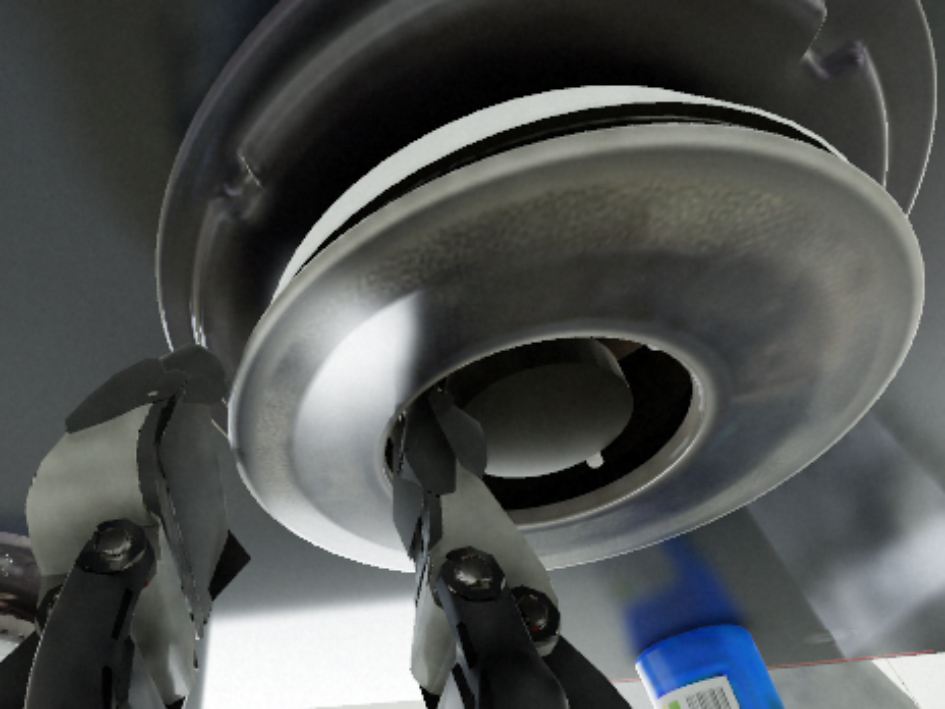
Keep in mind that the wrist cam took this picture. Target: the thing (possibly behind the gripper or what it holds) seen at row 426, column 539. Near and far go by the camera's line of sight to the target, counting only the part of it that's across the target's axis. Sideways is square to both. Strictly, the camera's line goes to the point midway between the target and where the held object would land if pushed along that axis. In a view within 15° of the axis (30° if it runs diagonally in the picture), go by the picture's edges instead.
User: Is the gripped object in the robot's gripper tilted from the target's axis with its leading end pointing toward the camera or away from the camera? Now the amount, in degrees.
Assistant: Toward, 0.9 degrees
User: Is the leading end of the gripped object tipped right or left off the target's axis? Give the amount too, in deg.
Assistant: Right, 1.2 degrees
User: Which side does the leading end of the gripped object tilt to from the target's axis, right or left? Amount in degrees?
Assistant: Right, 1.2 degrees
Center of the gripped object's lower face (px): [528, 434]
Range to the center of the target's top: 13.9 cm
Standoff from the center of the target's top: 2 mm
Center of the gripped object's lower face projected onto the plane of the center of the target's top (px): [525, 426]
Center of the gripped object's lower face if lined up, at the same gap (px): [542, 434]
